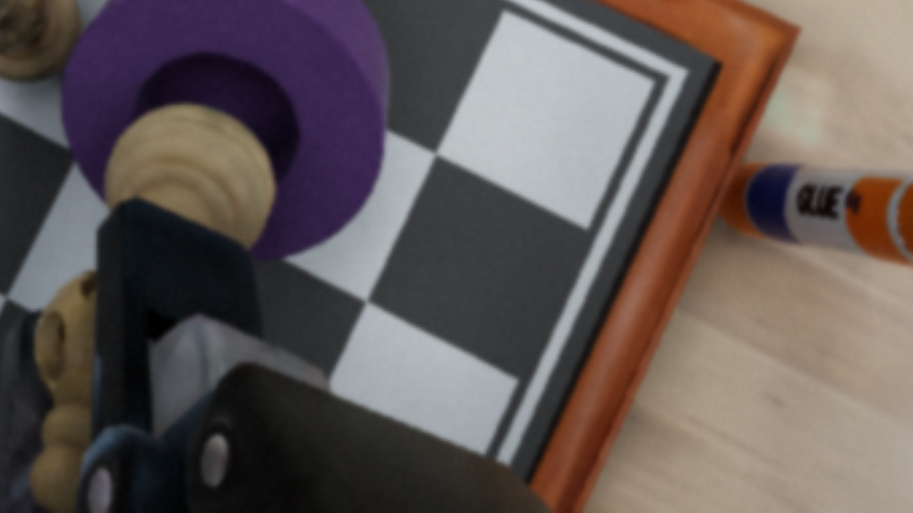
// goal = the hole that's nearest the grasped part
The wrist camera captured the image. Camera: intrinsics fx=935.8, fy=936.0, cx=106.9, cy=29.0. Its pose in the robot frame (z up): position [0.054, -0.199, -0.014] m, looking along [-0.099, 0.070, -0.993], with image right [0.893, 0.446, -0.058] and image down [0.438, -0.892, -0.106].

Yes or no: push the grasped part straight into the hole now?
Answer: No. Move the grasped part 3.2 mm toward the viewer. Then slide it straight in.

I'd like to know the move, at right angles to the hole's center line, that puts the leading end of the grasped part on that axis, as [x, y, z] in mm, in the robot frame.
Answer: [0.2, 2.7, 1.8]

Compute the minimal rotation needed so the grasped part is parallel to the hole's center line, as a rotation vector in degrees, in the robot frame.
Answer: [0, 1, 0]

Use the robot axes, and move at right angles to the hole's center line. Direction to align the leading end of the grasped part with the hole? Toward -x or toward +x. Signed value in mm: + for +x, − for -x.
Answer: 0.2
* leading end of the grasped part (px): (193, 173)
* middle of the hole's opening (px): (213, 130)
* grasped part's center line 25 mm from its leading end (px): (155, 263)
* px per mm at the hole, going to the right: 5.6
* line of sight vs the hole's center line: 33°
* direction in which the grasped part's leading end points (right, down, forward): [0.31, -0.42, 0.85]
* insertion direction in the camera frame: [0.30, -0.42, 0.86]
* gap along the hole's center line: 10.0 mm
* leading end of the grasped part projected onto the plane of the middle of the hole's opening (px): (205, 143)
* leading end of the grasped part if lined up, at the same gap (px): (202, 160)
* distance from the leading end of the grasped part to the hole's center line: 3.2 mm
